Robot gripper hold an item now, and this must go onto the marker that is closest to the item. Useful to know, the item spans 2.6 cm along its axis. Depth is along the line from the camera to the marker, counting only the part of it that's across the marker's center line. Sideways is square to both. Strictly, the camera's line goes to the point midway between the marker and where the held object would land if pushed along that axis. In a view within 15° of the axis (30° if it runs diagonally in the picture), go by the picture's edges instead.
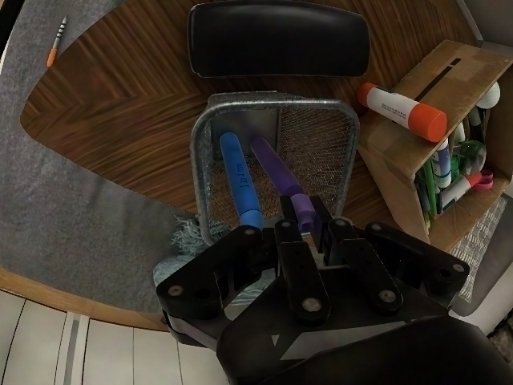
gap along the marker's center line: 11.4 mm
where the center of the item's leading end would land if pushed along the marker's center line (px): [292, 193]
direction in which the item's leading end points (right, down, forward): [-0.03, -0.50, 0.86]
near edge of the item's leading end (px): [293, 194]
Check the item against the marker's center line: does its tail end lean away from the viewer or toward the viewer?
toward
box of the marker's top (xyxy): [283, 184, 303, 203]
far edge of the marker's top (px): [298, 201]
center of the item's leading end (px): [299, 203]
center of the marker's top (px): [293, 194]
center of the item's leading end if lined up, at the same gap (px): [299, 203]
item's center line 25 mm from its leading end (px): [306, 226]
